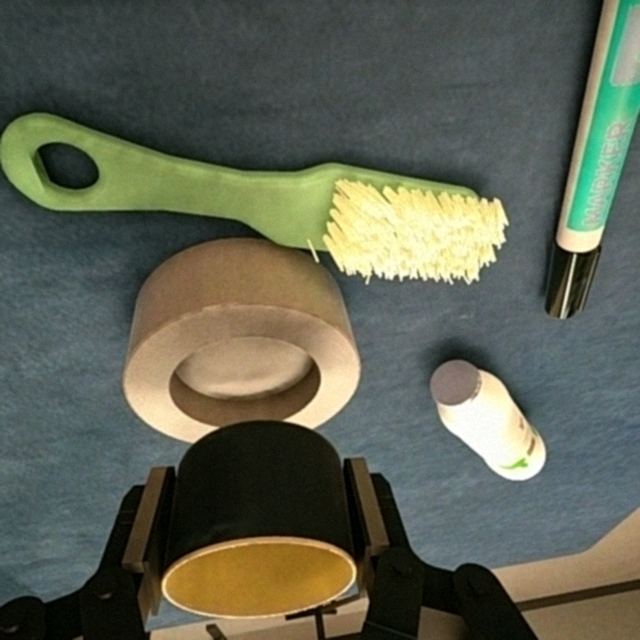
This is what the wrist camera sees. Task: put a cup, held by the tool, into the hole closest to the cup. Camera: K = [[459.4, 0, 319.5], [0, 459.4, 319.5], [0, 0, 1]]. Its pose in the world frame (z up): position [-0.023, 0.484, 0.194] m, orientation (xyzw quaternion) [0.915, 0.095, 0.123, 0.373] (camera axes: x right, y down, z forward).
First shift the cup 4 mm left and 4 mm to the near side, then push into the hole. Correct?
No. Swing the cup's tail end 4° right and 4° to the far side, pivoting on its leading end. Then make that move, and push it straight in.

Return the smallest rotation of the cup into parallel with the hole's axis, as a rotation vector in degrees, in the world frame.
[4, 4, 0]

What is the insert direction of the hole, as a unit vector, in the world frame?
[0.00, 0.00, -1.00]

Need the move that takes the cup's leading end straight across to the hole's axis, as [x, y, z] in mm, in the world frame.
[-4.4, 3.7, 0.0]

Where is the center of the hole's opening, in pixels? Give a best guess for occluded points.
(247, 387)

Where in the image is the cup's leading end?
(261, 461)

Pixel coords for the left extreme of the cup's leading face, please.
(186, 465)

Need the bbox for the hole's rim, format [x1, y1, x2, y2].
[168, 336, 321, 428]

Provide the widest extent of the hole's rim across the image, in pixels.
153

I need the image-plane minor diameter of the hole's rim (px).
91

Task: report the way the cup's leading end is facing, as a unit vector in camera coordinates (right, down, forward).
[-0.10, -0.65, 0.75]

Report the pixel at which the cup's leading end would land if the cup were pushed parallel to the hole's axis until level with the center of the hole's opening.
(256, 393)

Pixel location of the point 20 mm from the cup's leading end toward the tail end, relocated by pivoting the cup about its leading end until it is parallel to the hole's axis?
(265, 516)
